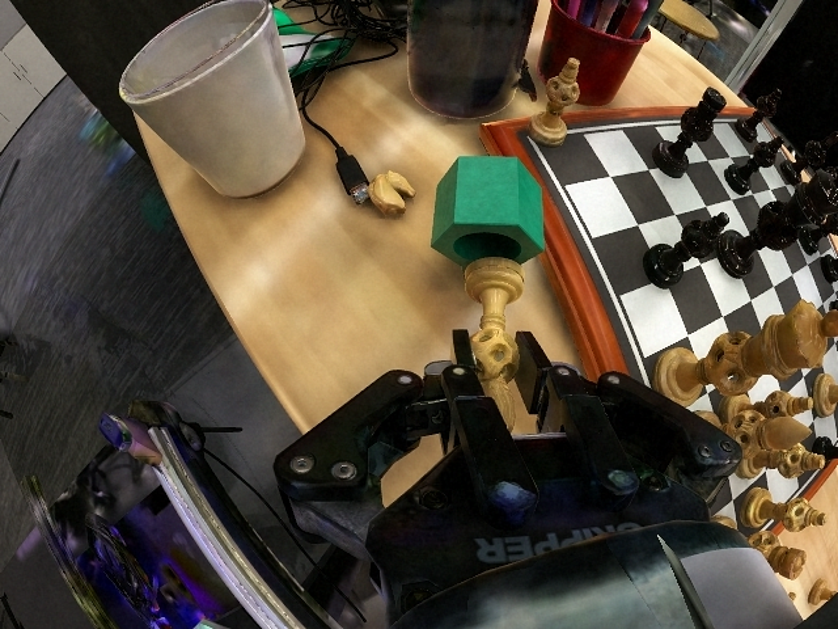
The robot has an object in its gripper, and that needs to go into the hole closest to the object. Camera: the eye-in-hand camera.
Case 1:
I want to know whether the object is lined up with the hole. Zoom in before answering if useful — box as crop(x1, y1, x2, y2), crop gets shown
crop(390, 210, 620, 440)
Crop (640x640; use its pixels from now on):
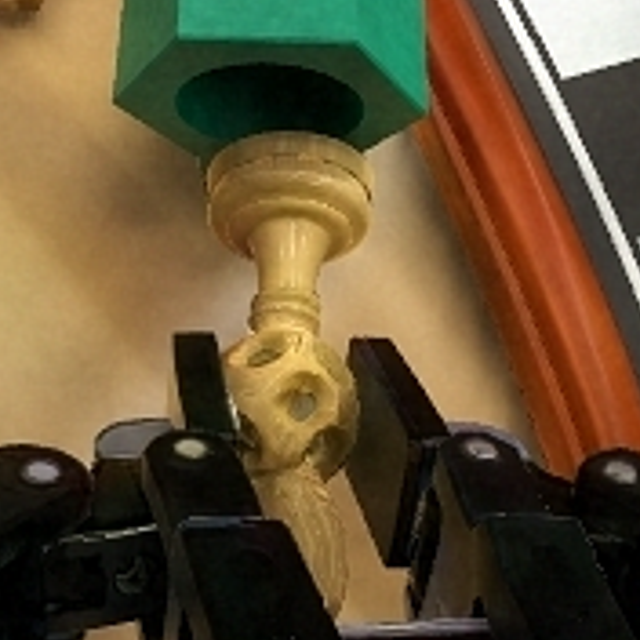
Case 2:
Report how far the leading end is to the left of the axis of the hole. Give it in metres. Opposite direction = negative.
-0.0041
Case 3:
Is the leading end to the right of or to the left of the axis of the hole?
Right
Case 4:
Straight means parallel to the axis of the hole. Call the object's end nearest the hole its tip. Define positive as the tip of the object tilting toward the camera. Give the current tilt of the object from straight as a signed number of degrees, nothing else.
-12
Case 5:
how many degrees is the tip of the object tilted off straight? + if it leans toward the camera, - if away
-12°
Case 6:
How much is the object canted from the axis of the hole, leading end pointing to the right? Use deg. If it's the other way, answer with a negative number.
-1
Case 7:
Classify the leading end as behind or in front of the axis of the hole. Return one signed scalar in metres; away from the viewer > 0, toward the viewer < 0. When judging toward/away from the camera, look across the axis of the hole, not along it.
+0.0219
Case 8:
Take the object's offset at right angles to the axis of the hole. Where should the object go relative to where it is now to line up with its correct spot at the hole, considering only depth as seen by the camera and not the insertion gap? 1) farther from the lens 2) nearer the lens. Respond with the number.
2
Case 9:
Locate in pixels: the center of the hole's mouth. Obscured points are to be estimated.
(269, 109)
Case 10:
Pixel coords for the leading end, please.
(290, 182)
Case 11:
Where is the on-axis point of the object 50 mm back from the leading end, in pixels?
(281, 442)
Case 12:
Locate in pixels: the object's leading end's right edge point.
(374, 185)
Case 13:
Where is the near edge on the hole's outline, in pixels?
(269, 63)
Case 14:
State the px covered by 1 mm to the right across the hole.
6.1
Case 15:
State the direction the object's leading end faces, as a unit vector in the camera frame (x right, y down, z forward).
[0.12, -0.88, 0.46]
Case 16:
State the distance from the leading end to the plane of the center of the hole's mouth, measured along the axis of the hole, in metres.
0.0037 m
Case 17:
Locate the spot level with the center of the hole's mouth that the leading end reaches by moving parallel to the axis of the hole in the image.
(290, 163)
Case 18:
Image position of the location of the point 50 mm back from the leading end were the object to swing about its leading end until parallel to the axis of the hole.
(274, 456)
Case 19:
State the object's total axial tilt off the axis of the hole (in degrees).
12°
